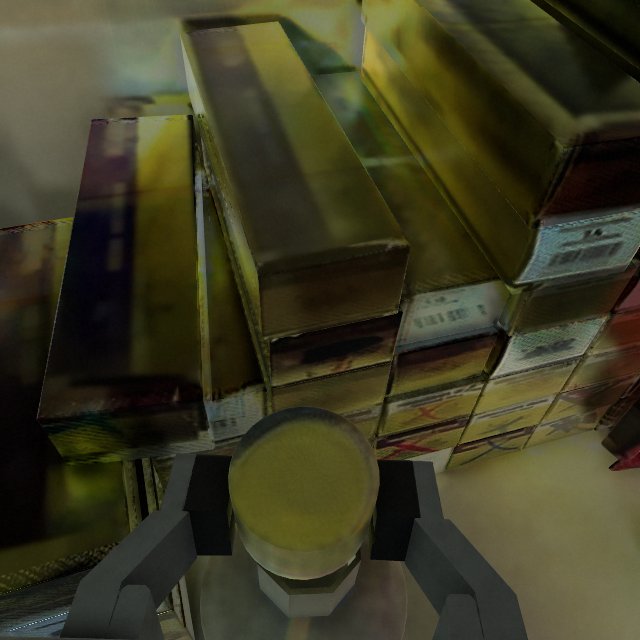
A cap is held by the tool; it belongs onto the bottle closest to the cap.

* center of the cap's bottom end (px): (303, 510)
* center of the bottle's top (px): (308, 539)
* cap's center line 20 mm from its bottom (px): (303, 479)
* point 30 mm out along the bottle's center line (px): (312, 489)
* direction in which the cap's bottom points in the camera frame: [-0.03, 0.61, 0.79]
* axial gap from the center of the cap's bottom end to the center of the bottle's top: 7.2 mm
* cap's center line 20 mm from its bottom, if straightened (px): (304, 474)
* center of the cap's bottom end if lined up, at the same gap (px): (309, 529)
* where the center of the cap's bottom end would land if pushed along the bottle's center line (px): (302, 521)
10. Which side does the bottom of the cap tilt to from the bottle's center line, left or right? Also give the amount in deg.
0°
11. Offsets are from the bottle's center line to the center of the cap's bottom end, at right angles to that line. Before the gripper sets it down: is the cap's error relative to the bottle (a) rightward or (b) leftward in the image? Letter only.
b
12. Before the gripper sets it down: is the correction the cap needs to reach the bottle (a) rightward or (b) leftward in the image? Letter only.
a
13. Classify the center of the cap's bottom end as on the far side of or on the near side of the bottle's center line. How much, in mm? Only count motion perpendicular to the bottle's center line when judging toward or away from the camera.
far side, 4.8 mm
